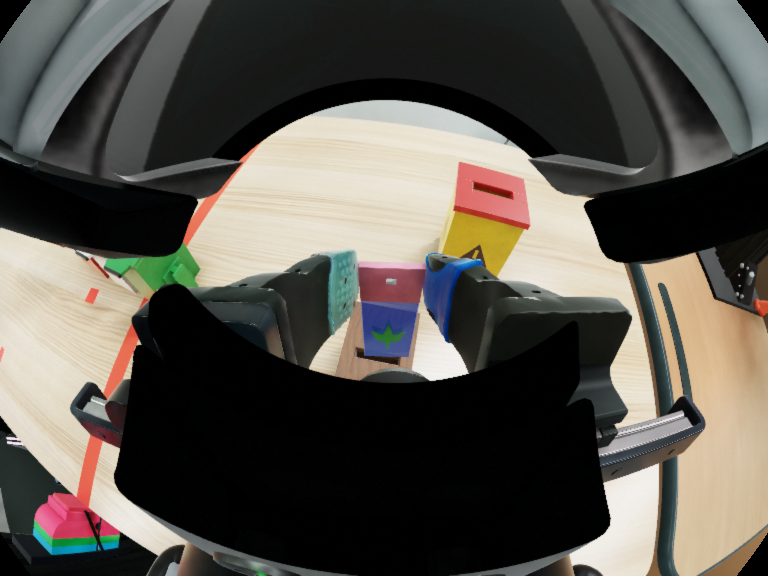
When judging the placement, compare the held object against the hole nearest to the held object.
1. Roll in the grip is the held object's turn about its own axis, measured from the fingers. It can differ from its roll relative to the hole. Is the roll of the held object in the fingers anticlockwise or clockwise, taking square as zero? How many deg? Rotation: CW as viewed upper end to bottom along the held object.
0.2° clockwise
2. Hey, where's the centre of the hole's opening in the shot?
[377, 356]
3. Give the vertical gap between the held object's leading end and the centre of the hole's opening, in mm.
15.8
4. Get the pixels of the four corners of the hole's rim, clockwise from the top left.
[355, 347], [400, 356], [398, 365], [353, 356]
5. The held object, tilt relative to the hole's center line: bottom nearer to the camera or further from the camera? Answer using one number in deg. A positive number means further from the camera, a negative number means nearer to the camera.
-5.8
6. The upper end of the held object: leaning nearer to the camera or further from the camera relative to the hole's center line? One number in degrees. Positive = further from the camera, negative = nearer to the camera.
5.8
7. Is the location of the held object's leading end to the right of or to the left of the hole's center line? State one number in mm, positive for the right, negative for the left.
5.6
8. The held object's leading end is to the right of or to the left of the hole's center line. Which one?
Right
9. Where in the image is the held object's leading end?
[386, 354]
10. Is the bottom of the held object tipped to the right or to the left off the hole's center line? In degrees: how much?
3.0° right
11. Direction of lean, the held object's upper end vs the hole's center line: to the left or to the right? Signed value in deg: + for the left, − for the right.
3.0
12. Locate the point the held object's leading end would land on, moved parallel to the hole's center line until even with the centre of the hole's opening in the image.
[385, 362]
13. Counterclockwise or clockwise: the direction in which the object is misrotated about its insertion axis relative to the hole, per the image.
counterclockwise
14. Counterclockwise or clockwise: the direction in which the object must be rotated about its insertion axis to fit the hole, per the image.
clockwise
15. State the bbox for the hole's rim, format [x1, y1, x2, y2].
[353, 347, 400, 365]
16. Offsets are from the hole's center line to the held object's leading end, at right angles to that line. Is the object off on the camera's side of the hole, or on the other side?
the camera's side
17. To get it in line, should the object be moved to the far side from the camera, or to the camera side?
To the far side from the camera, 3.4 mm.
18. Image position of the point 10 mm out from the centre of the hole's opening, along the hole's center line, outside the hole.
[377, 351]
